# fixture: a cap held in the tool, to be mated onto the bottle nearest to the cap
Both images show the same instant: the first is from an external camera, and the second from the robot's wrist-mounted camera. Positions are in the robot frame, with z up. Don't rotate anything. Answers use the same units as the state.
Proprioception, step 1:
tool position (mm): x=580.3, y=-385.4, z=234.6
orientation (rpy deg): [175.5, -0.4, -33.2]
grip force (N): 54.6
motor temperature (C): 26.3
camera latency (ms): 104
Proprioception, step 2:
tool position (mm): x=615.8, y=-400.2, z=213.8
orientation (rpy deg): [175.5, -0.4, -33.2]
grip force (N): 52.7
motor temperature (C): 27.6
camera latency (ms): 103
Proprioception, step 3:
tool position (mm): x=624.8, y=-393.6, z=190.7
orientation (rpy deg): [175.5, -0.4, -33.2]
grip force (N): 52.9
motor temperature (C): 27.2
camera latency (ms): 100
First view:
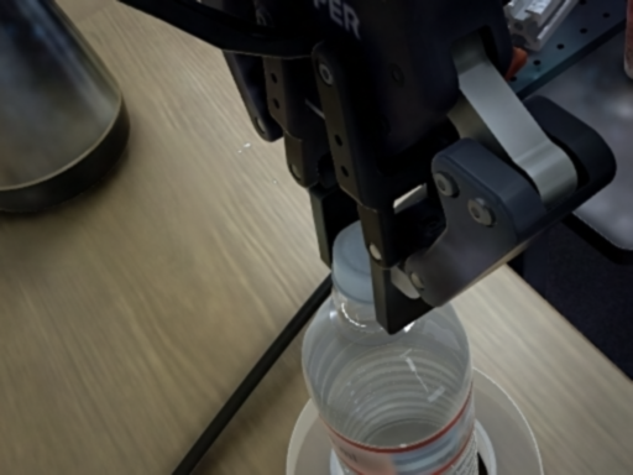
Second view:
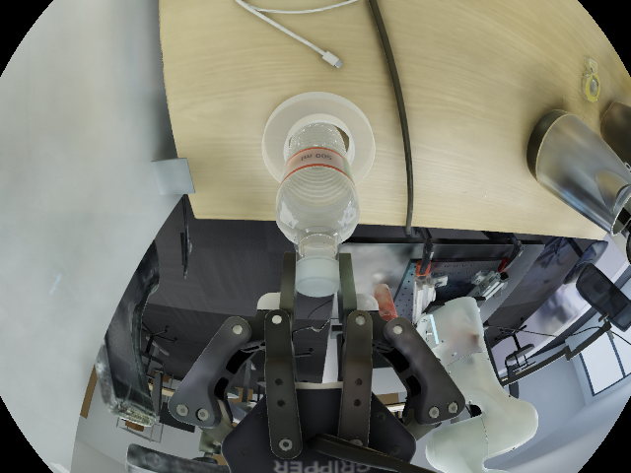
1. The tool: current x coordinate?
624.8 mm

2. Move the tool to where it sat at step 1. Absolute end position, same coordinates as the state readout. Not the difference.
x=580.3, y=-385.4, z=234.6
